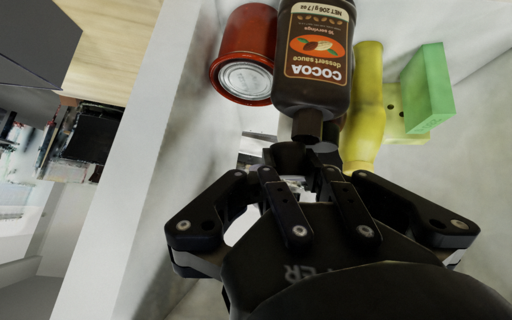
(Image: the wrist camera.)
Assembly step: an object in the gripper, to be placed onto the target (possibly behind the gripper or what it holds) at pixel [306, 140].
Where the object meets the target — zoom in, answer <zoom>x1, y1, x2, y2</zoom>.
<zoom>230, 100, 340, 210</zoom>
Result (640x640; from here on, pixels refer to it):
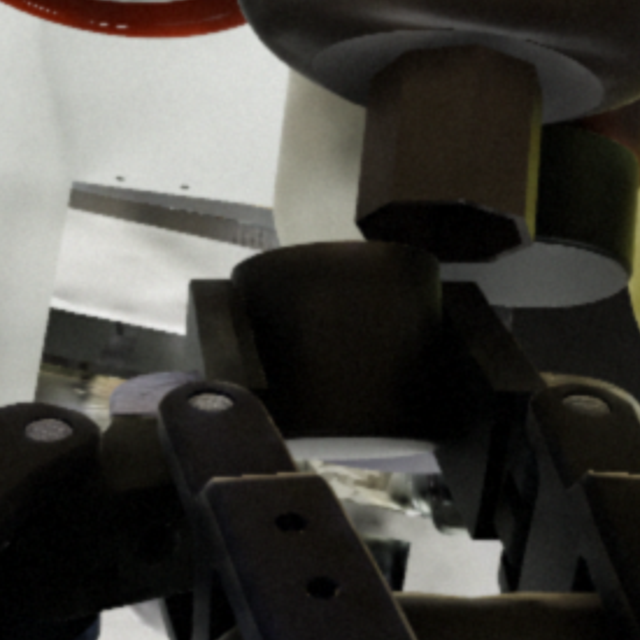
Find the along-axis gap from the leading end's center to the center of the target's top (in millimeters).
5.8
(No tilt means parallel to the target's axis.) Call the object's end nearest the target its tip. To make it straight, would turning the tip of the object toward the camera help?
No
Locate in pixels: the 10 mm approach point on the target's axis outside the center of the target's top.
[436, 300]
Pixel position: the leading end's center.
[333, 269]
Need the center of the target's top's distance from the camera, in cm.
16.8 cm
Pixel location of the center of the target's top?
[442, 233]
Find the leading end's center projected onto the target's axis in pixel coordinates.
[439, 272]
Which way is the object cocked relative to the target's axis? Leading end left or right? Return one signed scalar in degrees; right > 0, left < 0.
-7
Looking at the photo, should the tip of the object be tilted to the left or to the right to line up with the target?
To the right.
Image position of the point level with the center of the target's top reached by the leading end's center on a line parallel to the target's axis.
[337, 232]
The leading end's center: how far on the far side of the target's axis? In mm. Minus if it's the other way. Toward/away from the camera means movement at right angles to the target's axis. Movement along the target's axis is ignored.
2.6
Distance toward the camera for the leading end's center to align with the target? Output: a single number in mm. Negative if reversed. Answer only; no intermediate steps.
2.6
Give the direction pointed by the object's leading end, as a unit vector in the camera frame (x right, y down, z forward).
[0.01, -0.98, 0.20]
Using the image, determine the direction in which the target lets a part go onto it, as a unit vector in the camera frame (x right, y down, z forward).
[0.15, -0.96, 0.25]
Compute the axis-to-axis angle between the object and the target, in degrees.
9
